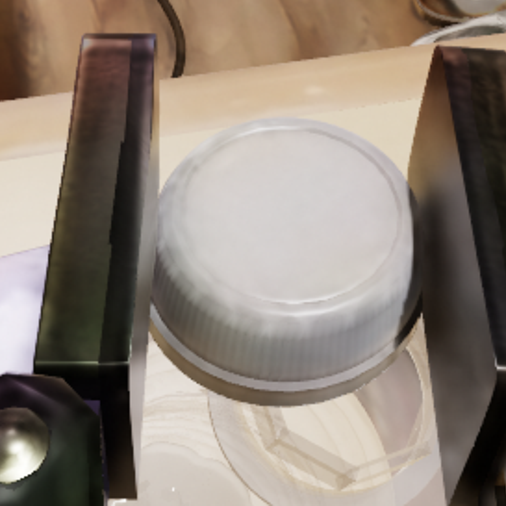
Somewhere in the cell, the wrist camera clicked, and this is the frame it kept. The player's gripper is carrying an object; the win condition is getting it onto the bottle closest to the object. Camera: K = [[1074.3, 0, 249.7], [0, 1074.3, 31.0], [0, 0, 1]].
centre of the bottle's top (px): (355,364)
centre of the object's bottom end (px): (281,276)
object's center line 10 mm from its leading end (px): (288,218)
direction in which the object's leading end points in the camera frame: [-0.05, 0.72, 0.69]
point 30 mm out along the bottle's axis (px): (443,276)
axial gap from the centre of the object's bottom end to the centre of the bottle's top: 15 mm
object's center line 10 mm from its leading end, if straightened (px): (304,240)
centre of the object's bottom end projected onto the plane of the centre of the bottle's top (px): (253,321)

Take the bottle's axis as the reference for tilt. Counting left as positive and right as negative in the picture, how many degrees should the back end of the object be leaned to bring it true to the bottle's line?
-8°

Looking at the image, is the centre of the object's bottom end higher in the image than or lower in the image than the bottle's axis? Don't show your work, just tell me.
higher

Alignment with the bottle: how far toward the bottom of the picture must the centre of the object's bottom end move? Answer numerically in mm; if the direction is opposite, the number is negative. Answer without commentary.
4

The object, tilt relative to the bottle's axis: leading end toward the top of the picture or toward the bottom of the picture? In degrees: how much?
down, 14°

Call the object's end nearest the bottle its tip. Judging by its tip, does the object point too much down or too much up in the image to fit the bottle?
down
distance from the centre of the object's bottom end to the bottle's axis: 13 mm
